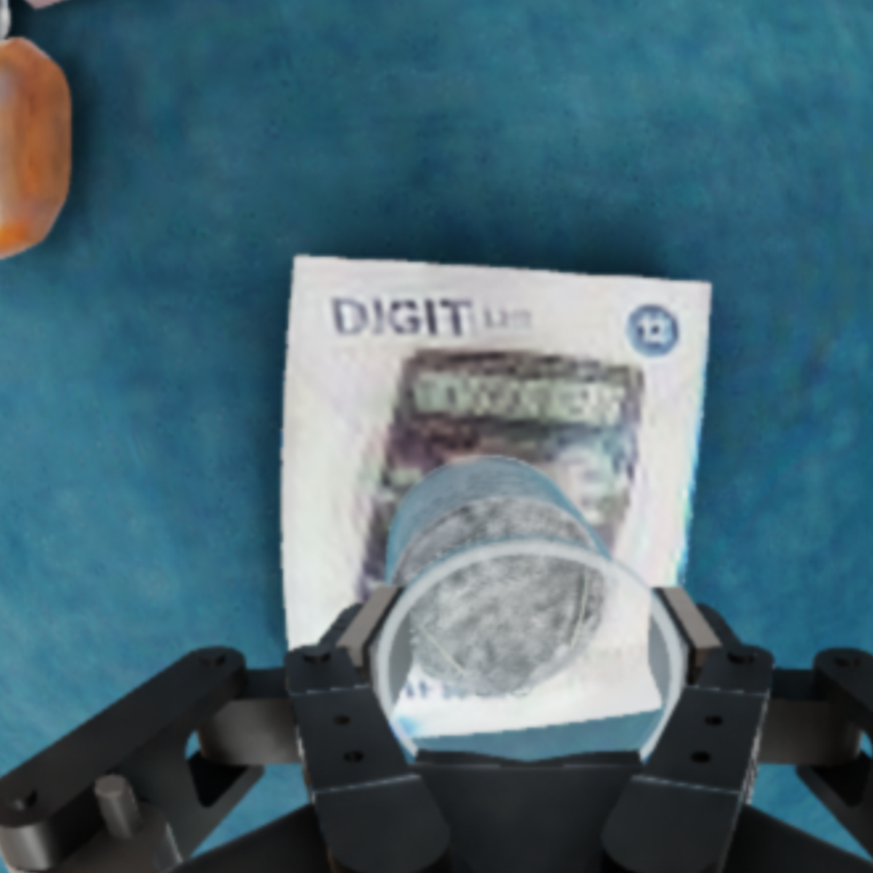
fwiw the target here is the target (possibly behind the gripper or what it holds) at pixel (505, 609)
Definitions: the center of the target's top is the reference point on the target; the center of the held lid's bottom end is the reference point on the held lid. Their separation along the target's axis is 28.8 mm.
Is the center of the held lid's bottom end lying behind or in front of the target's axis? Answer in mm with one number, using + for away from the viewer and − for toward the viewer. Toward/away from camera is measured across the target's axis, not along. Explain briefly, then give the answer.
Leading end at (529, 670), target at (505, 609)
Gap along the axis ≈ 28.8 mm
Pushed straight on, it lands at (507, 607)
Its miss has a component of 0.8 px toward the viewer
Scale that way ≈ 3.61 px/mm
Offset = 0.8 / 3.61 = 0.2 mm
=> -0.2
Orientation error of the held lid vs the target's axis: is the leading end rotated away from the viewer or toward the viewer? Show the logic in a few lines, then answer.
Leading end at (529, 670)
10 mm back along its center line: (529, 694)
If it were straight, that would be at (539, 698)
The difference has a component of 6.0 px toward the viewer
At about 4.16 px/mm, that's 6.0 / 4.16 = 1.4 mm
Its tail end leans asin(1.4 / 10) = 8° that way, so its leading end points away from the viewer
=> Away
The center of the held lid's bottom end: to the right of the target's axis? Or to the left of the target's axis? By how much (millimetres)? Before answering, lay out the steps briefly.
Leading end at (529, 670), target at (505, 609)
Gap along the axis ≈ 28.8 mm
Pushed straight on, it lands at (507, 607)
Its miss has a component of 3.1 px to the right
Scale that way ≈ 4.15 px/mm
Offset = 3.1 / 4.15 = 0.7 mm
=> Right, 0.7 mm
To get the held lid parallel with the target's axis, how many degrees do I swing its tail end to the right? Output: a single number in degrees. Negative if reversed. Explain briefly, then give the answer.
Leading end at (529, 670)
10 mm back along its center line: (529, 694)
If it were straight, that would be at (539, 698)
The difference has a component of 8.3 px to the left
At about 5.34 px/mm, that's 8.3 / 5.34 = 1.6 mm
Its tail end leans asin(1.6 / 10) = 9° that way, so its leading end points to the right
=> 9
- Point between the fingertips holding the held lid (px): (529, 629)
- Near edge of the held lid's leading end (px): (488, 535)
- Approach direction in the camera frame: [-0.21, -0.12, 0.97]
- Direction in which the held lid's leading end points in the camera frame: [-0.02, -0.02, 1.00]
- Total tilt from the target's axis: 12°
